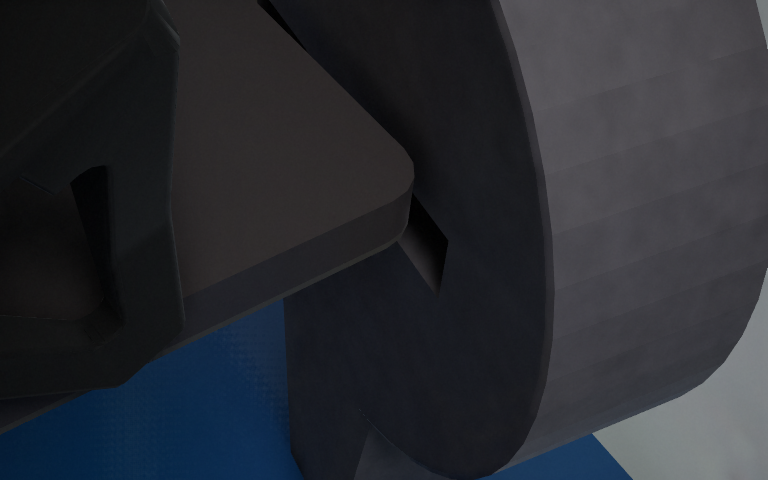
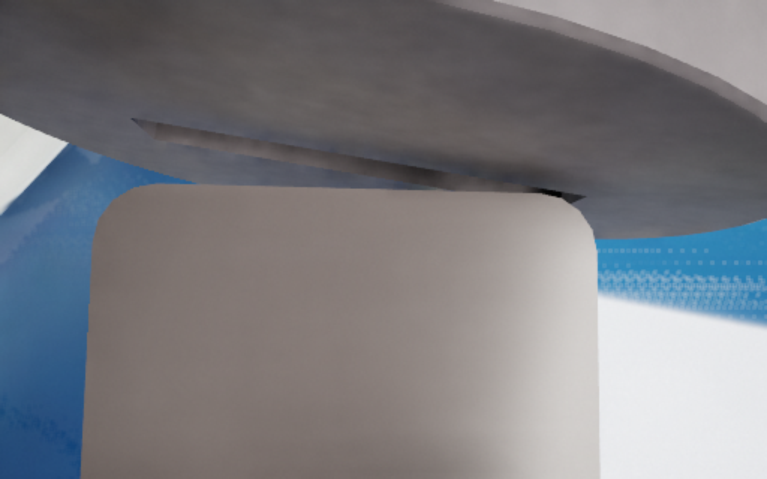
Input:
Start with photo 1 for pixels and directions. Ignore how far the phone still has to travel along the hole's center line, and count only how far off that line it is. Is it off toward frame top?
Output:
Yes

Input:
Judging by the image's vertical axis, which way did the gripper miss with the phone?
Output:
Up

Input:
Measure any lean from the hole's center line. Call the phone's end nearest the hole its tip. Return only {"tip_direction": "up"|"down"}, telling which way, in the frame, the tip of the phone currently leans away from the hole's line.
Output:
{"tip_direction": "up"}

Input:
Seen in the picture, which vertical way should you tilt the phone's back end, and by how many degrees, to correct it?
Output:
Up, 6°

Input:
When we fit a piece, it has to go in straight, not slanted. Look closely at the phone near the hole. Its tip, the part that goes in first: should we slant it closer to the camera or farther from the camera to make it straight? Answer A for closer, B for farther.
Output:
A

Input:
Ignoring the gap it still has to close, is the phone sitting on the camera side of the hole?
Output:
Yes
